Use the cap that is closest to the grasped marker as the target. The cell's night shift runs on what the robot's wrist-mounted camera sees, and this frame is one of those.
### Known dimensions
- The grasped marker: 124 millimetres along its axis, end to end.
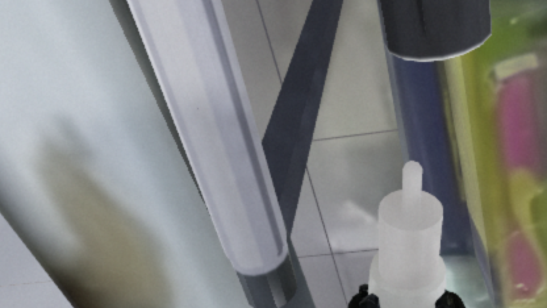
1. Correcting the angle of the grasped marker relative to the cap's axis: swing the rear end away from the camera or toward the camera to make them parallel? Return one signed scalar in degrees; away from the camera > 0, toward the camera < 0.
0.5
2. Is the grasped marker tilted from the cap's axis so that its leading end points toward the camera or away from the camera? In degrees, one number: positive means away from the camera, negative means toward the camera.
0.5
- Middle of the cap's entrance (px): (438, 38)
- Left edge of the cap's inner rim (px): (393, 46)
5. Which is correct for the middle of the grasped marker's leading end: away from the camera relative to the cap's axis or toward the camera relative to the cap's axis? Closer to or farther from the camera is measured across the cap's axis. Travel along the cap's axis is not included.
Toward
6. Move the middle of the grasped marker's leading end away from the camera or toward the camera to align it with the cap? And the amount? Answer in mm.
2.4 mm away
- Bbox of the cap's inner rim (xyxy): [394, 20, 483, 59]
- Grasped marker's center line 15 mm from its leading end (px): (408, 261)
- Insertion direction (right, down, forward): [-0.19, -0.80, -0.58]
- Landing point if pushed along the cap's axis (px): (393, 56)
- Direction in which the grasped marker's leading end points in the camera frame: [-0.01, -0.81, -0.58]
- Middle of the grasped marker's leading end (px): (412, 162)
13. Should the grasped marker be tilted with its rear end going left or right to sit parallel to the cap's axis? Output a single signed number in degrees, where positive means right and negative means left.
10.3
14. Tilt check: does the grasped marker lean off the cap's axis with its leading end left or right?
Right
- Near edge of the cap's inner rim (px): (443, 57)
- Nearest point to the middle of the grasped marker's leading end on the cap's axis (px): (451, 143)
